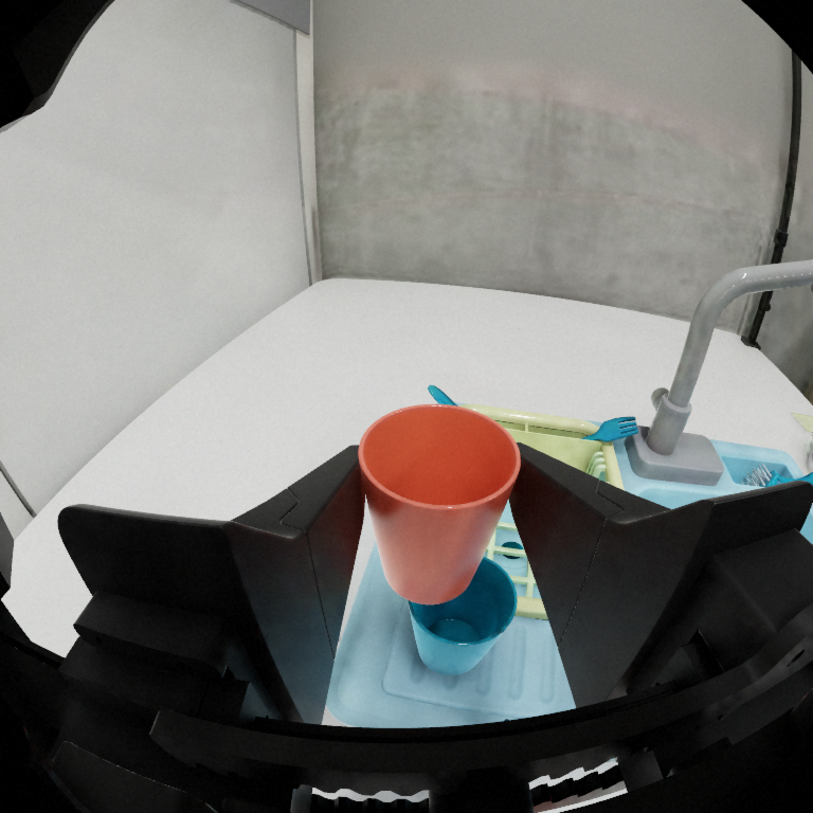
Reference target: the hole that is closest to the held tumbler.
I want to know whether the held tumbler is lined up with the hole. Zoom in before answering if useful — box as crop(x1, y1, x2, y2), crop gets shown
crop(250, 370, 590, 710)
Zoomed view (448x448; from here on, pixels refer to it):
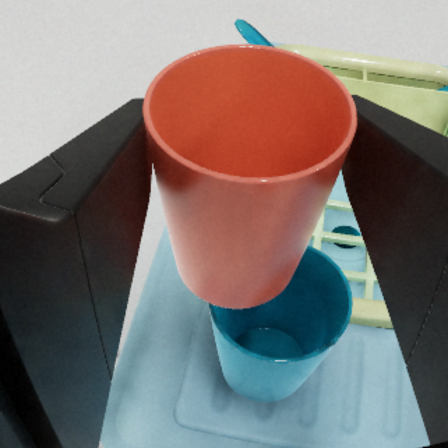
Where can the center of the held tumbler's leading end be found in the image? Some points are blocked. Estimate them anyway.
[235, 258]
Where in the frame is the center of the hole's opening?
[281, 296]
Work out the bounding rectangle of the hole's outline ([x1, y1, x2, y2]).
[213, 242, 348, 357]
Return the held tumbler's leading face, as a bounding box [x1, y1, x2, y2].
[175, 213, 294, 310]
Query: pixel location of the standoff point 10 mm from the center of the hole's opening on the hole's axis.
[285, 279]
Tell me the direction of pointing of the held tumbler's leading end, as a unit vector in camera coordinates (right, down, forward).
[-0.02, 0.84, 0.55]
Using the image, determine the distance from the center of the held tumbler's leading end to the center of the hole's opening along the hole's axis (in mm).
15.9 mm
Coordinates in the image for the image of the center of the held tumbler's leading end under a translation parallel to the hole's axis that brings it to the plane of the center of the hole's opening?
[233, 288]
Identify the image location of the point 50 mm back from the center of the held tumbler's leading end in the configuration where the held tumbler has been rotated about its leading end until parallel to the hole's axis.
[245, 116]
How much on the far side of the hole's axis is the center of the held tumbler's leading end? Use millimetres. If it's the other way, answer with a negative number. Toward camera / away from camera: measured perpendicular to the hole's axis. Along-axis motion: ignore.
0.7
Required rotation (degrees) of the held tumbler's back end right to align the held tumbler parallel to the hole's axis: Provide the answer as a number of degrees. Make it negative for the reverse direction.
-0.9
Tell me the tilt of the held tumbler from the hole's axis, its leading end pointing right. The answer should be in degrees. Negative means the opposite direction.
-0.9
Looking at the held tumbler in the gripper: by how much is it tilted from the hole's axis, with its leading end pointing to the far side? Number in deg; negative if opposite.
-0.8
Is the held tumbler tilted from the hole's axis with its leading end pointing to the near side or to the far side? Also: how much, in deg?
Near side, 0.8°
